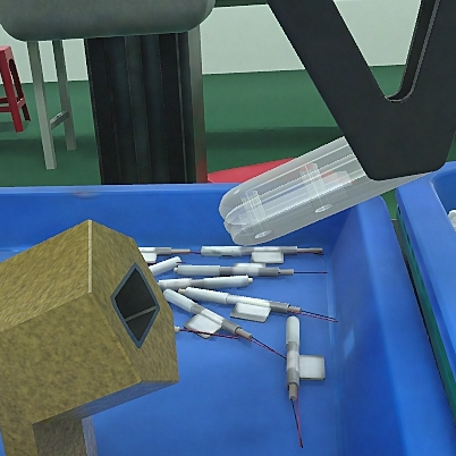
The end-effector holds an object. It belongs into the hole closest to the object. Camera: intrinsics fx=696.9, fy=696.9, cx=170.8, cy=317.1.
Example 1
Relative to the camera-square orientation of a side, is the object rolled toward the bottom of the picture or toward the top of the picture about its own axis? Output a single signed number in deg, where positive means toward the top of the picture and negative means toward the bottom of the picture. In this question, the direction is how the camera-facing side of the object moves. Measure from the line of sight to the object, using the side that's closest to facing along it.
+15
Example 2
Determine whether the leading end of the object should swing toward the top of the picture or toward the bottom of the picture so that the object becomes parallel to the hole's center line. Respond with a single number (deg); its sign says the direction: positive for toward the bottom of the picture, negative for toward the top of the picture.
0
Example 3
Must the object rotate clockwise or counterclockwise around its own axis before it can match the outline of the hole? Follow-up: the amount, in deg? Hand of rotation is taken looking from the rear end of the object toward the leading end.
27° counterclockwise
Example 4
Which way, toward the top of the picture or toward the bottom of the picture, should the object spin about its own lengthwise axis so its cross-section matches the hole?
Down
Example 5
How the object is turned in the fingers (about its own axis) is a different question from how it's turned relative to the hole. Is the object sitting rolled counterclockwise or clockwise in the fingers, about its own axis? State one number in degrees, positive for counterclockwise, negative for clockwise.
-23
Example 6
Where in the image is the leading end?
(226, 227)
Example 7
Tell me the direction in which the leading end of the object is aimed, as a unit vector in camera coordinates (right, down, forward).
[-0.88, 0.35, 0.33]
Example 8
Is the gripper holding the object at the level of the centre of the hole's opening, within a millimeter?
No
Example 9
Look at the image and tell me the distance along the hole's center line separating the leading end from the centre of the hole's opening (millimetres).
28
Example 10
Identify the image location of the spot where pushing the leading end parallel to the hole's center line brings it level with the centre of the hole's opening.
(124, 272)
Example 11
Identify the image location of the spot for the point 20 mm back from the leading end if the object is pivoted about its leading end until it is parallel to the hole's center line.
(306, 191)
